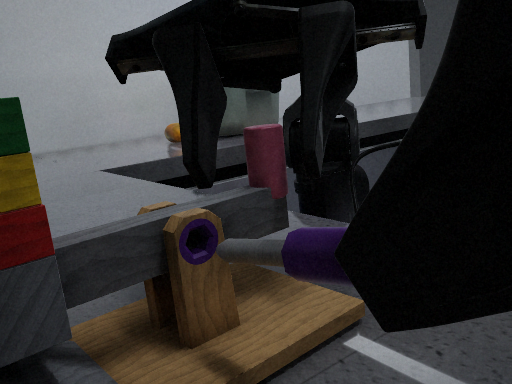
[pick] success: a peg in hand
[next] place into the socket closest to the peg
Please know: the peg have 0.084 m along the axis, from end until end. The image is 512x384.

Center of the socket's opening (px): x=199, y=241
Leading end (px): x=220, y=250
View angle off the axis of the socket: 35.3°
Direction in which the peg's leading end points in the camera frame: [-0.67, 0.06, 0.74]
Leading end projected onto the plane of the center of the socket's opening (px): x=198, y=243
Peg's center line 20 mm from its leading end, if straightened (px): x=258, y=262

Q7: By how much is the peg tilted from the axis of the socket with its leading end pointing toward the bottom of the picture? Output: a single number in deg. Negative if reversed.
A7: +9.2

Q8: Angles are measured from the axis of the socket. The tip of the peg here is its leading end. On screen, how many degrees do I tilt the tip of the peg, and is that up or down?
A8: 9.2°, up
